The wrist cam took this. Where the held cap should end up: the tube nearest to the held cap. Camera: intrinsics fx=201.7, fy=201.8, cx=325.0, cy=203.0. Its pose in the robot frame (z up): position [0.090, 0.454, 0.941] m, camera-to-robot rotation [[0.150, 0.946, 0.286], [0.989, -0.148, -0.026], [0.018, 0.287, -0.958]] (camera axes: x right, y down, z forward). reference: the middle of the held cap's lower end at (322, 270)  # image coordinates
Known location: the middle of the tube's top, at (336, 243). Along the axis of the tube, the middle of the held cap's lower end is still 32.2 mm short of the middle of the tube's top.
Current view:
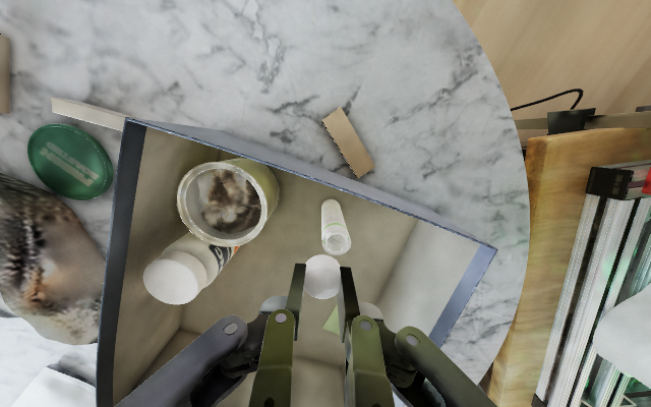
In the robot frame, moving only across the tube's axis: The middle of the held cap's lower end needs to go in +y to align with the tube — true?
Yes
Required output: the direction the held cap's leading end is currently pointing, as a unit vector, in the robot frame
[0.01, -0.02, -1.00]
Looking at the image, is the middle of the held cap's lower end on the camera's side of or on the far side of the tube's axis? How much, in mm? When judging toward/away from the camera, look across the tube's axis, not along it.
2.3 mm to the far side
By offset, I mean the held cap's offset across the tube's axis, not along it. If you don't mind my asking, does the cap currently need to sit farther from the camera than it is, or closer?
closer
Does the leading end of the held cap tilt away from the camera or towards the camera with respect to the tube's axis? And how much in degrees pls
1 degree away
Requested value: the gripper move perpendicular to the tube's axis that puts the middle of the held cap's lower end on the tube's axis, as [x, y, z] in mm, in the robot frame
[-1.3, 12.2, 0.0]
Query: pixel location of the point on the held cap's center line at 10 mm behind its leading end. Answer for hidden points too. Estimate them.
(322, 279)
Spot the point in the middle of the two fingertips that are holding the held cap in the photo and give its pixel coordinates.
(322, 277)
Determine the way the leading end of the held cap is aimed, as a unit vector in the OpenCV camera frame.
[-0.03, -0.27, 0.96]
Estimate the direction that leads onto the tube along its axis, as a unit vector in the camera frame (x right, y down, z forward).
[-0.02, -0.29, 0.96]
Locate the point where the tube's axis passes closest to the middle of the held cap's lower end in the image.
(340, 266)
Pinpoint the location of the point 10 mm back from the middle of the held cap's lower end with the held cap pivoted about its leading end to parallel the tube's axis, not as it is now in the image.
(322, 280)
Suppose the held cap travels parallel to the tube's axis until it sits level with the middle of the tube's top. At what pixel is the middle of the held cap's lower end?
(322, 246)
